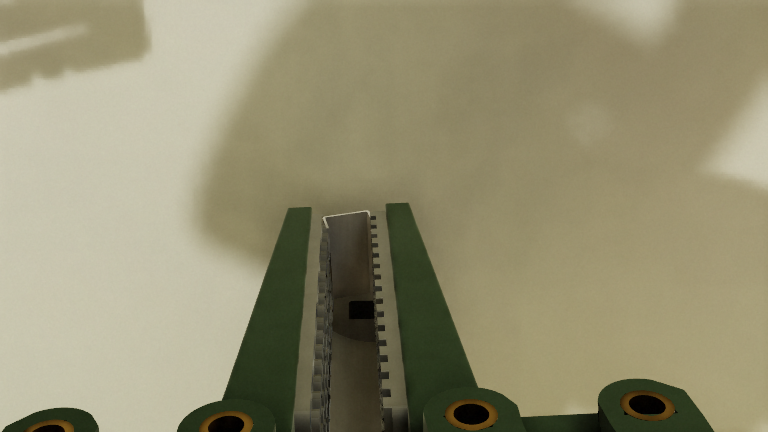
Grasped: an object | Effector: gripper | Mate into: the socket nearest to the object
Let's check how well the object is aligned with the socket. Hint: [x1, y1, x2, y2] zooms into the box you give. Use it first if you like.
[270, 150, 440, 320]
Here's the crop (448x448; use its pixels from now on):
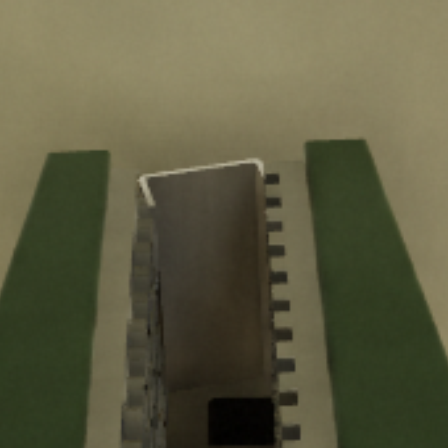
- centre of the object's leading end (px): (217, 399)
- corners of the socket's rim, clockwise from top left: (207, 397), (353, 395), (358, 443), (207, 446)
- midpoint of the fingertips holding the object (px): (214, 307)
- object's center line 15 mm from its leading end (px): (208, 234)
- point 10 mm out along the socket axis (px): (282, 309)
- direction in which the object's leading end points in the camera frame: [0.03, 0.87, 0.50]
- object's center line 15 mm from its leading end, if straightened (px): (214, 229)
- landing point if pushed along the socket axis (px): (217, 417)
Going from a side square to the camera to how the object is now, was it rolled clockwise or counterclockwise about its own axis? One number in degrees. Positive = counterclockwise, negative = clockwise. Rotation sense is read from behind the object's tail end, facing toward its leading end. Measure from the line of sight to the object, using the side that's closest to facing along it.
10
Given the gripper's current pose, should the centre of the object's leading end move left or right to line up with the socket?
right
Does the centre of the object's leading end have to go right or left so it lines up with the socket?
right
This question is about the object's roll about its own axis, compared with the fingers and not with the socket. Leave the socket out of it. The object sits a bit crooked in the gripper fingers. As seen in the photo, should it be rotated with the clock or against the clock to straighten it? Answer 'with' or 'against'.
with
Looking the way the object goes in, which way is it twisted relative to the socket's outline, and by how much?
Counterclockwise, 12°
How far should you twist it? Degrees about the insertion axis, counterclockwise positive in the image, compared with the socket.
-12
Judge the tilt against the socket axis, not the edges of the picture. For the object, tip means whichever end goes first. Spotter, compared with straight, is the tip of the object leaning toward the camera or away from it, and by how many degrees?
Away from the camera, 3°
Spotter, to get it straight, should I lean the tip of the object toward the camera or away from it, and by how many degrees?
Toward the camera, 3°
